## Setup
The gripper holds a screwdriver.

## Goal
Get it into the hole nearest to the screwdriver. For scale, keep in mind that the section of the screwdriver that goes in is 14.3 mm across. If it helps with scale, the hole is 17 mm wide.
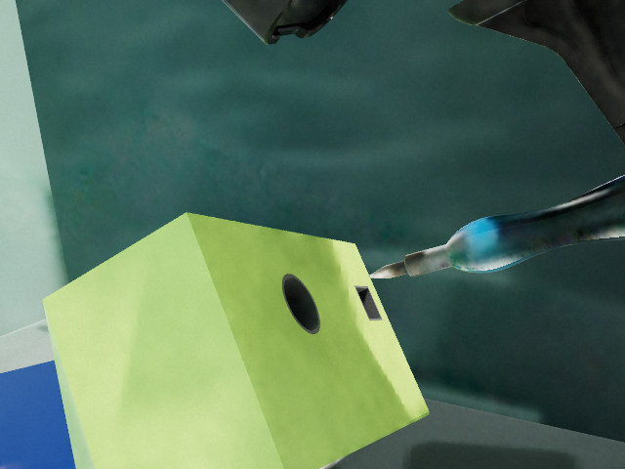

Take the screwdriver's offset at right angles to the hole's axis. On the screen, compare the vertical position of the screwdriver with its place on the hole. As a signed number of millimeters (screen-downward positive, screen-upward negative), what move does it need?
-2.0 mm
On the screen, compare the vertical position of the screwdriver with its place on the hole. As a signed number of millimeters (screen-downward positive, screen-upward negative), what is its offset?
+2.0 mm
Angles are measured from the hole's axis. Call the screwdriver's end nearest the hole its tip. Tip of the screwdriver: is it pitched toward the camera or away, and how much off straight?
Away, 2°
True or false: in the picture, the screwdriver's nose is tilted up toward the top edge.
True
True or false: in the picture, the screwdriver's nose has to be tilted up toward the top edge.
False
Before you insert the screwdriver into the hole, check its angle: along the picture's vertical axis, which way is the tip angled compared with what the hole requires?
Up
